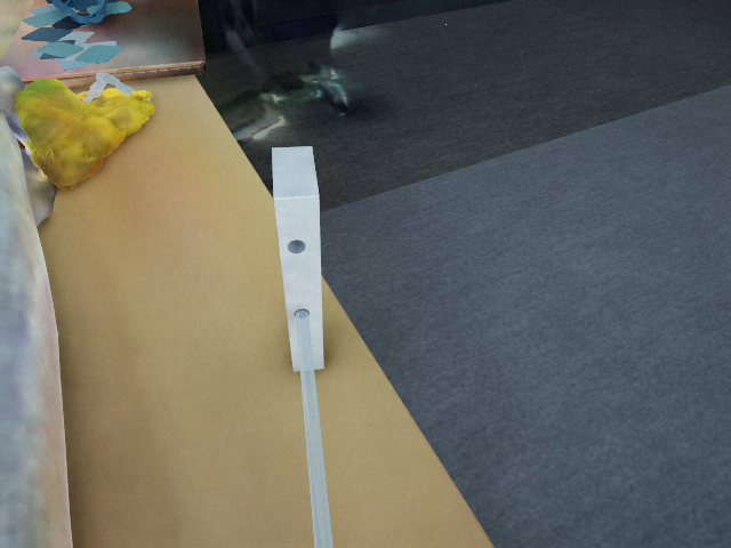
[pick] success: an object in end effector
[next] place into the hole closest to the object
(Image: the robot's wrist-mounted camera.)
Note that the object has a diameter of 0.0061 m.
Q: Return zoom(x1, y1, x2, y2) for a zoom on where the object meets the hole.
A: zoom(240, 270, 360, 390)
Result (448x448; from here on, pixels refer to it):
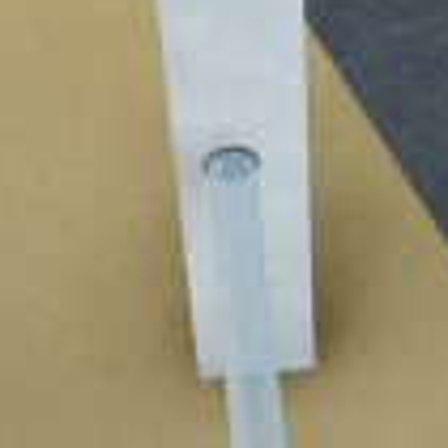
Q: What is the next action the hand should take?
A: Move the object 3.6 mm away from the camera. Then guide it straight in.
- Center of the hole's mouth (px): [231, 164]
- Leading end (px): [232, 168]
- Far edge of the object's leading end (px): [233, 183]
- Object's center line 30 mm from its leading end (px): [250, 356]
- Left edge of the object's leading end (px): [208, 170]
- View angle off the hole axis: 51°
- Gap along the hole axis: 3.6 mm
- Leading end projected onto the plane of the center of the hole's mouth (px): [230, 147]
